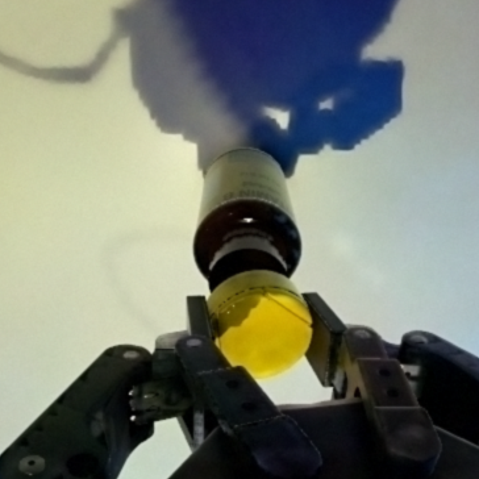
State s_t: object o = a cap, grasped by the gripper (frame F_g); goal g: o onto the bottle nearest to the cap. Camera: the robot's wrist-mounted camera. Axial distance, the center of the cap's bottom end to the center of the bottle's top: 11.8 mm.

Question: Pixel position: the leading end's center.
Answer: (253, 313)
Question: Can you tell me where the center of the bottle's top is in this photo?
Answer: (248, 283)
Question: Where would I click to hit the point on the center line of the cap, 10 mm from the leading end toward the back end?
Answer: (258, 329)
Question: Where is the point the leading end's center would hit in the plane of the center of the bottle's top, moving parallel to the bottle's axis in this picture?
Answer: (252, 295)
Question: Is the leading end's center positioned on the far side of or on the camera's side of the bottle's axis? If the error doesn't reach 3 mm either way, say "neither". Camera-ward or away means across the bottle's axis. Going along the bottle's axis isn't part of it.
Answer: far side
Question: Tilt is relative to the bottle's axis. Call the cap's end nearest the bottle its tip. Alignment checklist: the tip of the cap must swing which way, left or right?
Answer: right
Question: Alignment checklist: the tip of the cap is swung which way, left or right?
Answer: left
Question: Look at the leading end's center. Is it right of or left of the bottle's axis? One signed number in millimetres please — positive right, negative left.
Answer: +1.7
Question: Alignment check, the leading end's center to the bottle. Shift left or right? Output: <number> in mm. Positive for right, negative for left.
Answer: -1.7
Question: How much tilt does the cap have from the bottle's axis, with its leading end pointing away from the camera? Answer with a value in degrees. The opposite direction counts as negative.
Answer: +1
